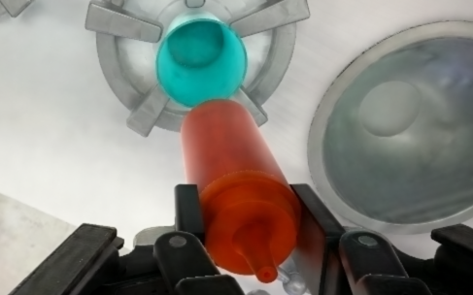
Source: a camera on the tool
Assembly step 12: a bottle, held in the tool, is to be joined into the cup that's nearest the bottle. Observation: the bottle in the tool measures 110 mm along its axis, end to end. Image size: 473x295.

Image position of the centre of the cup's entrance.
(201, 65)

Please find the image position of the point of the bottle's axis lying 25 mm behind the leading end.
(222, 155)

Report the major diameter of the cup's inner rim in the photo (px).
89

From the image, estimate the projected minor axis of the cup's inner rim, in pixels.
84

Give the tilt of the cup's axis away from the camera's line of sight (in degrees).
14.6

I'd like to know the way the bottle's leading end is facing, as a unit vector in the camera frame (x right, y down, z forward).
[0.06, -0.45, 0.89]

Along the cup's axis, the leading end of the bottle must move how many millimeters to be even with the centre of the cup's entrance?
Unclear from nearly end-on: roughly 35 to 62 mm. A side view would help.

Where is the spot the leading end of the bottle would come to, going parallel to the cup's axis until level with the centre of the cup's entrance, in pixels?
(210, 104)

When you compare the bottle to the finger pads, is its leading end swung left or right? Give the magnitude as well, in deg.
2.2° right

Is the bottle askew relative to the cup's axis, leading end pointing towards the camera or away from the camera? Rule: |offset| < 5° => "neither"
neither

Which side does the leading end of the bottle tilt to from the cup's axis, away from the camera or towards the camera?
towards

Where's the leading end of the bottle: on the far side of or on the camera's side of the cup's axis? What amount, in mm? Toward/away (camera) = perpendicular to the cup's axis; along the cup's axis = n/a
22.1 mm to the far side

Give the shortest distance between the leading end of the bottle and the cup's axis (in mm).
22.1
